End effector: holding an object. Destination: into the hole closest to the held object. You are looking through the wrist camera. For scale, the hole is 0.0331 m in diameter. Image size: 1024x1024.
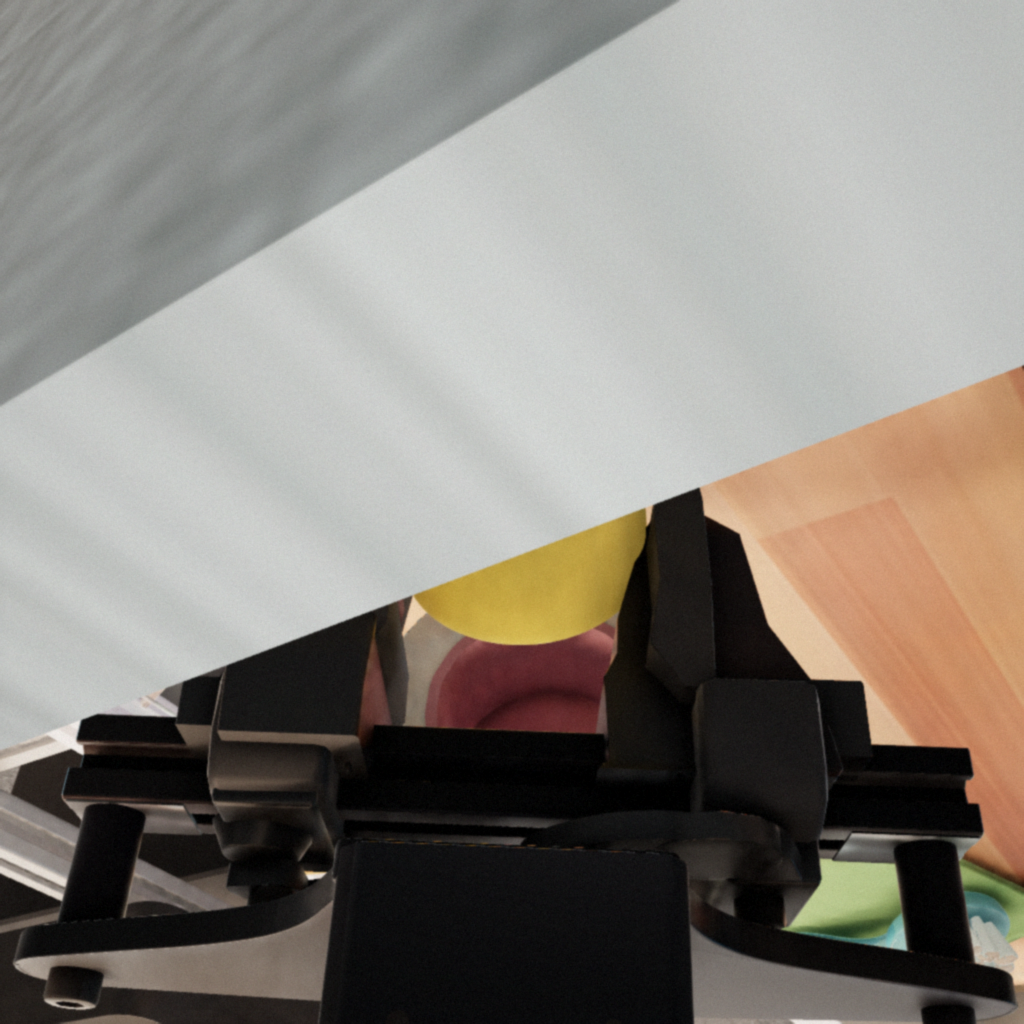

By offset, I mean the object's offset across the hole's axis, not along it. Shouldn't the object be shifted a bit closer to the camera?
No
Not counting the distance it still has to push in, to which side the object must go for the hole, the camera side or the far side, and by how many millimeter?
To the far side, 3.8 mm.
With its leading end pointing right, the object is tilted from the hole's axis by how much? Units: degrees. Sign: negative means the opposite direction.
-1
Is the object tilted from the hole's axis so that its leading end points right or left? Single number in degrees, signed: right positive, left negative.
-1
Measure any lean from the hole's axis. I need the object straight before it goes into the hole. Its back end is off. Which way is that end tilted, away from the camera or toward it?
Away from the camera.
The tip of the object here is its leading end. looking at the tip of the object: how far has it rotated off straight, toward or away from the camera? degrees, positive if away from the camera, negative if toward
-10°
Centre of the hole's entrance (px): (542,705)
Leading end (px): (526,566)
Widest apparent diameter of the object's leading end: 234 px
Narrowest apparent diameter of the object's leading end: 161 px
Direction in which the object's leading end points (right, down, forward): [0.06, 0.76, 0.65]
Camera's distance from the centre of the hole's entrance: 19.3 cm
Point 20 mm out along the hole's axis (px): (535,635)
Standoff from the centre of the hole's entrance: 41.8 mm
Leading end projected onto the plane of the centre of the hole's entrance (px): (542,727)
